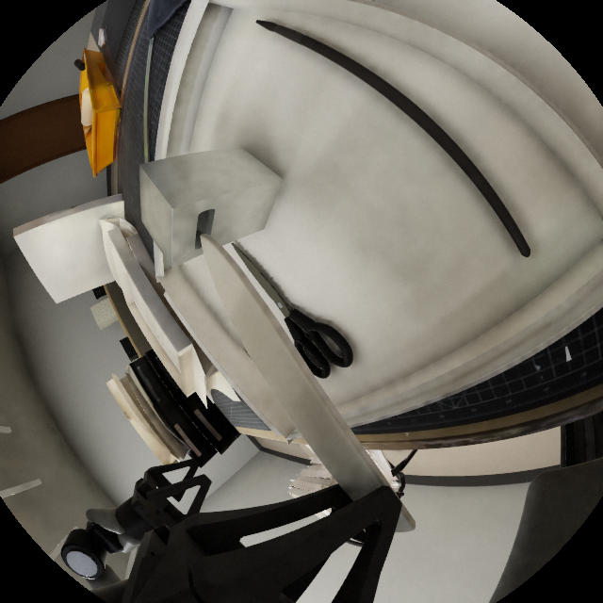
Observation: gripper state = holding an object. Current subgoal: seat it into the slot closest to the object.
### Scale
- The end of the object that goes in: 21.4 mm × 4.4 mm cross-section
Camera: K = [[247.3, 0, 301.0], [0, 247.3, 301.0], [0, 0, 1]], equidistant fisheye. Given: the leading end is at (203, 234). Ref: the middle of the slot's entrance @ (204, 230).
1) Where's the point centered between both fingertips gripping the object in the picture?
(372, 491)

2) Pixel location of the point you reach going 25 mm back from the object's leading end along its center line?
(222, 271)

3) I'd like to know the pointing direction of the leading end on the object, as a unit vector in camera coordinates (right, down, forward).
[-0.54, -0.81, 0.21]

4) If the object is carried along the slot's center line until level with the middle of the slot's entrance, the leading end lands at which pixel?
(200, 230)

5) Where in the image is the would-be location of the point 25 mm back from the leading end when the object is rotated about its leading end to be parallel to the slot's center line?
(230, 266)

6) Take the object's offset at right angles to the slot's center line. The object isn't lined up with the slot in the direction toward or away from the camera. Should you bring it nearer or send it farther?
Farther

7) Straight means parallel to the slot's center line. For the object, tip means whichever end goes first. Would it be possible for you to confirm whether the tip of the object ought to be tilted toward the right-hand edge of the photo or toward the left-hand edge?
It ought to be tilted toward the left-hand edge.

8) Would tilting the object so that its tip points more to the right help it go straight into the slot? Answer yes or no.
no

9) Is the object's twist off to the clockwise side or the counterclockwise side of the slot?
clockwise

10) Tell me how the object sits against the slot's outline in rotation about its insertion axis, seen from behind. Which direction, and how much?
Clockwise, 15 degrees

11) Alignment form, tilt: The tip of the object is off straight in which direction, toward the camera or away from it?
The tip is off straight by 2° away from the camera.

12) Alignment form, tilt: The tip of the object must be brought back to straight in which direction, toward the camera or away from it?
The tip must be brought back 2° toward the camera.

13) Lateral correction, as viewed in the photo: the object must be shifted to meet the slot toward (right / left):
Right

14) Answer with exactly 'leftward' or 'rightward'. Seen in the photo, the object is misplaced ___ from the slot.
leftward

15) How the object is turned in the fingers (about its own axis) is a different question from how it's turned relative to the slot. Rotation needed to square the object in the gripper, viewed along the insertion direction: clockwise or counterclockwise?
Counterclockwise

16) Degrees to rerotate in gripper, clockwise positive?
-14°
